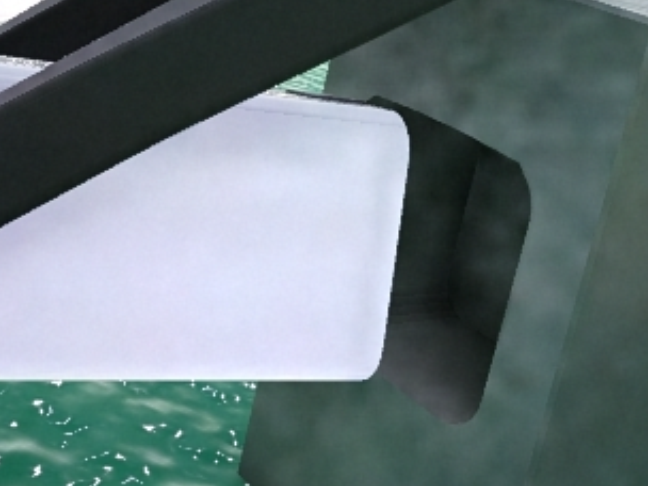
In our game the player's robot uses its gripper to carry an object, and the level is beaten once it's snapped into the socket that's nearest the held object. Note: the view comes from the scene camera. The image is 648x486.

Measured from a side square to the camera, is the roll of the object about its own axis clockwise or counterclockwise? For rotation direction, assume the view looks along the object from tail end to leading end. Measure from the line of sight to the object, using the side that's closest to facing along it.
Clockwise
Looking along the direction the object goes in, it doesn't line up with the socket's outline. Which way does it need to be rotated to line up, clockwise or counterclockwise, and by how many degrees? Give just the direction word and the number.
clockwise 11
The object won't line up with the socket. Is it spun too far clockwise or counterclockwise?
It's spun 11° too far counterclockwise.
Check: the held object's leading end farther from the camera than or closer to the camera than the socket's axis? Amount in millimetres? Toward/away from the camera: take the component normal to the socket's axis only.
Farther, 5.8 mm
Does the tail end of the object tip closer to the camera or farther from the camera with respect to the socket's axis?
Farther
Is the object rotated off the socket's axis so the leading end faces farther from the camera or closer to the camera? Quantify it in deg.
Closer, 12 degrees
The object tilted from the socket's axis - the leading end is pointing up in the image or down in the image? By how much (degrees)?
Down, 5 degrees
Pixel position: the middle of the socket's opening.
(411, 252)
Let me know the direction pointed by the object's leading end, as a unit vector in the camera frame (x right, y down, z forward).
[0.88, 0.10, 0.46]
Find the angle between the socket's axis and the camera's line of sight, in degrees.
48 degrees
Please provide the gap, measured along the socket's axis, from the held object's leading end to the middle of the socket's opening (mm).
6.9 mm
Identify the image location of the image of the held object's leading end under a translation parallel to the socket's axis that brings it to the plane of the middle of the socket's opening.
(378, 225)
